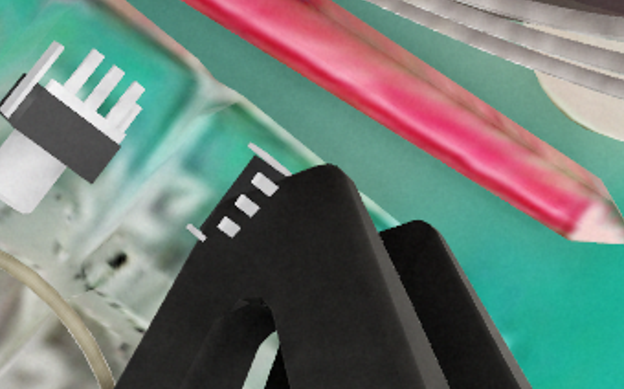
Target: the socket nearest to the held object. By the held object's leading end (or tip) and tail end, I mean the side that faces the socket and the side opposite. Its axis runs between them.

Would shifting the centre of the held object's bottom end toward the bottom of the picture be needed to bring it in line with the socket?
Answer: Yes
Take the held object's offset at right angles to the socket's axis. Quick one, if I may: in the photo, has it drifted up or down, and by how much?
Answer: Up, 2.8 mm
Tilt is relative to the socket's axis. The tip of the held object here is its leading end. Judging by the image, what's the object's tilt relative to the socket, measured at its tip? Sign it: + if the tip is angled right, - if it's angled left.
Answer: -10°
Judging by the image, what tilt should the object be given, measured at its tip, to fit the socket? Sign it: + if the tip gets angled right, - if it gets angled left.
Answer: 10°
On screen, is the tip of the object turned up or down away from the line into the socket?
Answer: up
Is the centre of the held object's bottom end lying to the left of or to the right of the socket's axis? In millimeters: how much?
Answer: 2.0 mm right
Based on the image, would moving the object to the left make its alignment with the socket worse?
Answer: No
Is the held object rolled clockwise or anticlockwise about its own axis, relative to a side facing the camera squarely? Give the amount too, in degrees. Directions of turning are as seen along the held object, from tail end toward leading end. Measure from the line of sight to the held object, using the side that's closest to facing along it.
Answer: 0°
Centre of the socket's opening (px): [215, 224]
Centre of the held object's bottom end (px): [240, 201]
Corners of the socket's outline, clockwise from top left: [222, 86], [338, 185], [208, 358], [80, 267]
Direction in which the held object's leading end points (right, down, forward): [-0.56, -0.29, 0.78]
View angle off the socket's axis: 26°
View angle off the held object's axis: 41°
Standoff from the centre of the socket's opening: 2.2 mm
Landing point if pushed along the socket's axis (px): [232, 196]
